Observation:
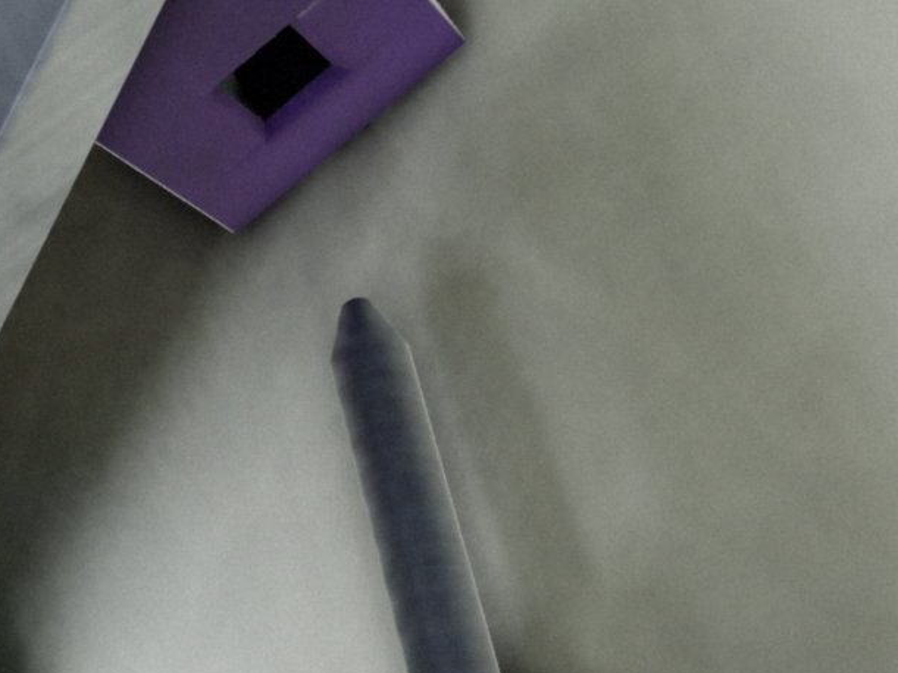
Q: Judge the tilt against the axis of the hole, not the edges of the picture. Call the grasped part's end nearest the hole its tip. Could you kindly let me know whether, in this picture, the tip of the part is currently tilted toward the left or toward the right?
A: The tip is tilted toward the right.
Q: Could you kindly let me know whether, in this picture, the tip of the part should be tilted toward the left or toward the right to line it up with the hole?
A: The tip should be tilted toward the left.
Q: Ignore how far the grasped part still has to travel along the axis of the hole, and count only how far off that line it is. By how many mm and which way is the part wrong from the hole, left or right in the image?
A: 4 mm left
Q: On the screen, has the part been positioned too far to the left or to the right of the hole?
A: It has been positioned too far to the left.
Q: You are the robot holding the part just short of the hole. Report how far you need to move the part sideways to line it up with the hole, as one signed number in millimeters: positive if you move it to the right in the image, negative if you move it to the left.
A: +4 mm
